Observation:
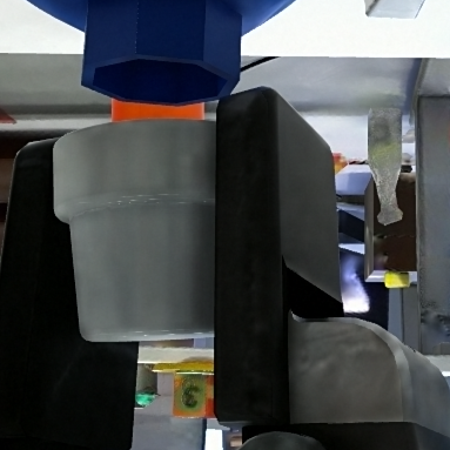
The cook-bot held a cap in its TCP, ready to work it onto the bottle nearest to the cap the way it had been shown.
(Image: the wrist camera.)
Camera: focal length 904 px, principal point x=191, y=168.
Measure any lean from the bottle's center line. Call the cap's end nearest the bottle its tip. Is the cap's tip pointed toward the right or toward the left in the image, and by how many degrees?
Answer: Toward the left, 4.4°

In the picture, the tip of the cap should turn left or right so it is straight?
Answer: right

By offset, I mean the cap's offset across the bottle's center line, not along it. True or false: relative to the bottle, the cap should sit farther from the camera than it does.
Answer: False
